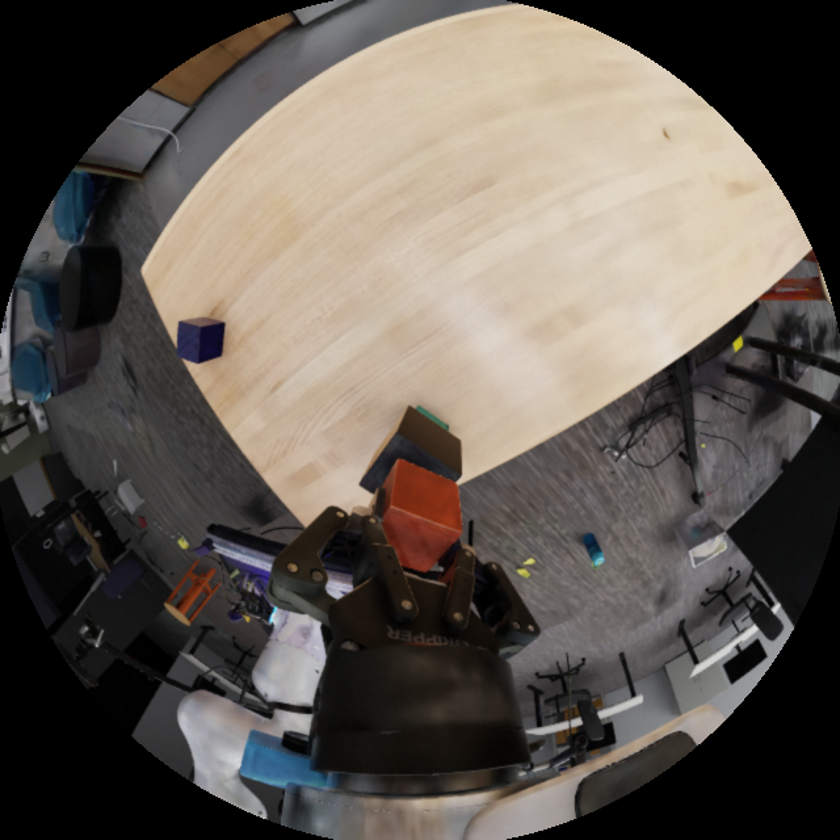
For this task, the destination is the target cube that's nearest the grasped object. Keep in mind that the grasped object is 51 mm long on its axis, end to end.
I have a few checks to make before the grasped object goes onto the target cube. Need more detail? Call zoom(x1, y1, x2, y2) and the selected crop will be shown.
zoom(350, 330, 570, 550)
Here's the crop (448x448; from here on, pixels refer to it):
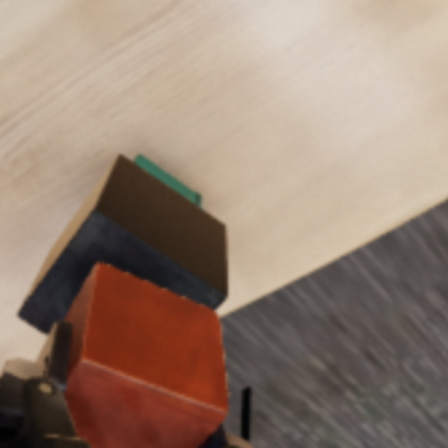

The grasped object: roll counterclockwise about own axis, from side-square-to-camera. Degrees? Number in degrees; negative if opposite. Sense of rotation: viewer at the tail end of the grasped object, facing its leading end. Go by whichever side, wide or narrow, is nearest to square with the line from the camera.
-23

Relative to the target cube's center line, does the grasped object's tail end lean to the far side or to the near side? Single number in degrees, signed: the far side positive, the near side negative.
3

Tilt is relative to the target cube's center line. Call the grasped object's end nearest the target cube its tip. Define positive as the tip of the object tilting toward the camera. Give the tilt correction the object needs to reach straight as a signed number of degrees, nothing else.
-3

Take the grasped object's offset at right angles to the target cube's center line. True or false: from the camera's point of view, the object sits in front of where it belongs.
True

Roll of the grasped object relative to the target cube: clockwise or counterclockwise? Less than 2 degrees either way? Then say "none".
counterclockwise

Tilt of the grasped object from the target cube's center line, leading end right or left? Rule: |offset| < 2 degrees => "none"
left

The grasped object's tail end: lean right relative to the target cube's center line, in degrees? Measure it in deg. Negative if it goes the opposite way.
6
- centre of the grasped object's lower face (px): (130, 333)
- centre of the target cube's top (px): (117, 308)
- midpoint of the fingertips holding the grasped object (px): (124, 367)
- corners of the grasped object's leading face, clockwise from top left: (97, 259), (220, 310), (157, 394), (45, 351)
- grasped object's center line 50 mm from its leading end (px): (123, 433)
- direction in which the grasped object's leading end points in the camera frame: [0.03, -0.43, 0.90]
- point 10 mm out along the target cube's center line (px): (114, 321)
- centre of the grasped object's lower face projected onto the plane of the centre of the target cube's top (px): (137, 297)
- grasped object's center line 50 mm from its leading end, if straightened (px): (109, 424)
